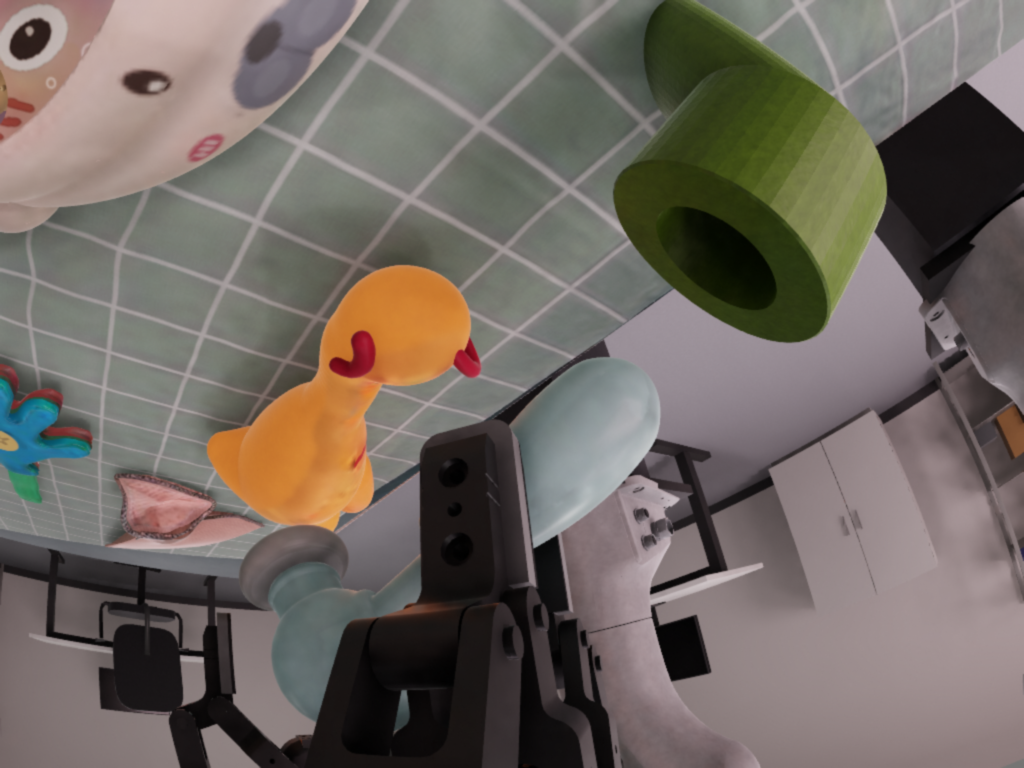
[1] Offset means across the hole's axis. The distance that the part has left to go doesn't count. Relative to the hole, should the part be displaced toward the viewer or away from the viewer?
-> Toward the viewer

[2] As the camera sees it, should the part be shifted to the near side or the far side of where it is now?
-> the near side

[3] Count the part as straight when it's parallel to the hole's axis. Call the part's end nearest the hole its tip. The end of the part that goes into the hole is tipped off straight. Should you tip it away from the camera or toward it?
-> toward

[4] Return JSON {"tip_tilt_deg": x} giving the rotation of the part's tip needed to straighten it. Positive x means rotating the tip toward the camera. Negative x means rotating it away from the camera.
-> {"tip_tilt_deg": 11}

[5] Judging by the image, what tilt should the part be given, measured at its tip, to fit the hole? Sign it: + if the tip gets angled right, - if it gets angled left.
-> -7°

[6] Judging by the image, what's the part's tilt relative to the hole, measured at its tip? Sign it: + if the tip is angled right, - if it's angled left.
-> 7°
